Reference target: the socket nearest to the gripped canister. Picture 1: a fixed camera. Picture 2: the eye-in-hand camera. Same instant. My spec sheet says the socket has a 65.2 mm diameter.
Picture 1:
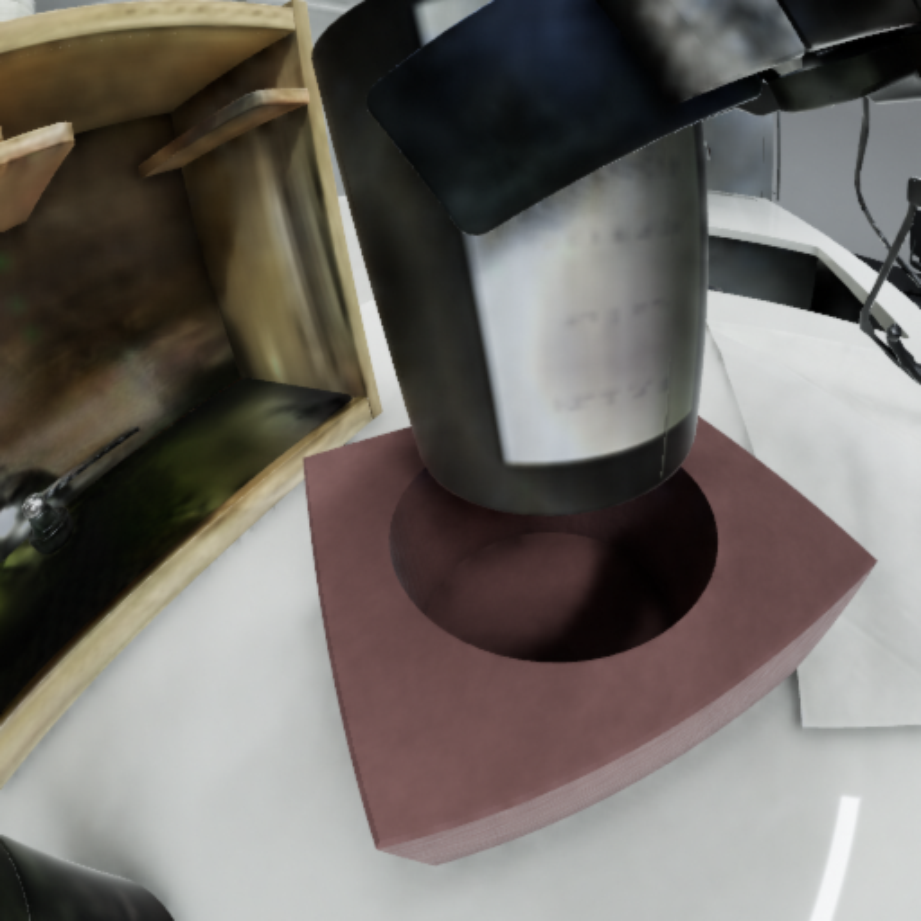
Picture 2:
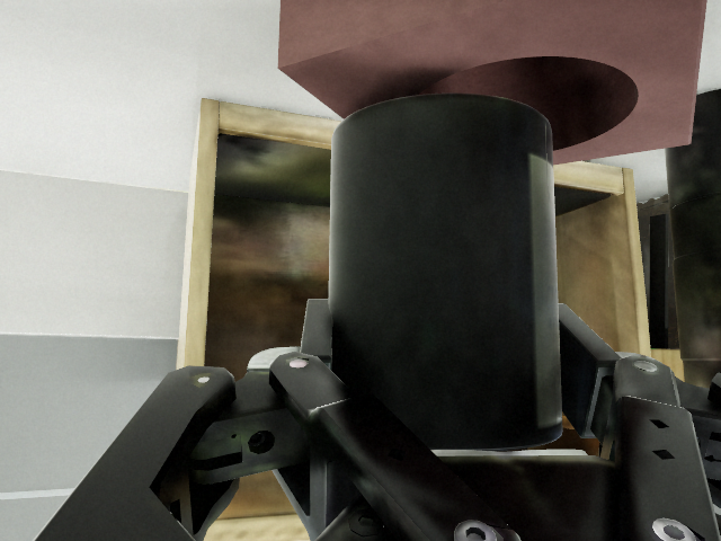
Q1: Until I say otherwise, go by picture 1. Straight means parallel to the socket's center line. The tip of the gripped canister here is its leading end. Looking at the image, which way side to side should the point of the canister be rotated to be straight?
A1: Left

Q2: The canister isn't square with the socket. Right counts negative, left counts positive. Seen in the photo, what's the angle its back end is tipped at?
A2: 4°

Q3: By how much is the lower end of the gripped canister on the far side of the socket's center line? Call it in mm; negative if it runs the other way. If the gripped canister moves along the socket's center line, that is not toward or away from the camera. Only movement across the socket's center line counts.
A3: 22.7

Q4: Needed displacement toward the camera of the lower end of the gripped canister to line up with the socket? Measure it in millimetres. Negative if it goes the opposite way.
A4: 22.7
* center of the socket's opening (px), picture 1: [554, 512]
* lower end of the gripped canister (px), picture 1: [556, 425]
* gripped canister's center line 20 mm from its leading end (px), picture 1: [548, 343]
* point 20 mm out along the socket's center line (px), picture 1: [556, 426]
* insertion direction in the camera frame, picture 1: [0.11, 0.80, 0.59]
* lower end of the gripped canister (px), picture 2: [438, 133]
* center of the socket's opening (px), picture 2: [515, 116]
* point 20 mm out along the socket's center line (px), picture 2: [517, 182]
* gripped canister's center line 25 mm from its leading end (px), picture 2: [439, 218]
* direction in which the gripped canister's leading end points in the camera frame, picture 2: [0.01, -1.00, 0.09]
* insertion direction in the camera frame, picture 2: [0.01, -0.99, 0.17]
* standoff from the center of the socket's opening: 5.7 mm
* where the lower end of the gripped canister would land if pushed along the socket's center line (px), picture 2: [438, 115]
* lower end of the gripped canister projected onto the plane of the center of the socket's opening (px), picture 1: [555, 445]

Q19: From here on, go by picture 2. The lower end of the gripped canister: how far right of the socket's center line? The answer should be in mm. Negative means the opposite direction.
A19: -22.1

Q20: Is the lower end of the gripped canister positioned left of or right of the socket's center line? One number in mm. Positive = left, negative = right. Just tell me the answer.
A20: 22.1
